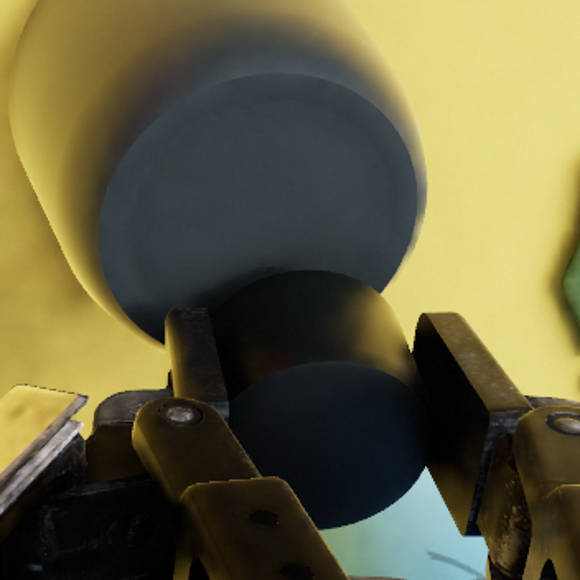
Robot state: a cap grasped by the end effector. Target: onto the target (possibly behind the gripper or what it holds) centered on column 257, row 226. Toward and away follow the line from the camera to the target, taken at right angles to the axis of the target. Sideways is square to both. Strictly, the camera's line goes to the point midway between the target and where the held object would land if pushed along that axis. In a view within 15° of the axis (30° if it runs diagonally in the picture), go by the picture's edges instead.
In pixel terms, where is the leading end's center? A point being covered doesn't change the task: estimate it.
(297, 358)
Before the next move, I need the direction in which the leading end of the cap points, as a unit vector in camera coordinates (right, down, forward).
[0.04, -0.60, 0.80]
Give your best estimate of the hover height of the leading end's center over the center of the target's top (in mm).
6.0 mm
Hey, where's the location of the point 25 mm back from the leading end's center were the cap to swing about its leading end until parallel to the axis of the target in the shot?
(338, 442)
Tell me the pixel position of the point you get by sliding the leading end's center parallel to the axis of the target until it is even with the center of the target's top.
(289, 341)
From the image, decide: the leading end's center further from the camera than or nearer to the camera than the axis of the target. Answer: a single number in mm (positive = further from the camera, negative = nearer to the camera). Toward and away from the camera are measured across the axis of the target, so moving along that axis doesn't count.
25.1
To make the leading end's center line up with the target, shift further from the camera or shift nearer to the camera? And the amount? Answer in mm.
nearer, 25.1 mm
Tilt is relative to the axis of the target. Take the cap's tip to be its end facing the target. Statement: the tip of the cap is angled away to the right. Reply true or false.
true
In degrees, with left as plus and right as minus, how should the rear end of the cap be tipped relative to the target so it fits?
-7°
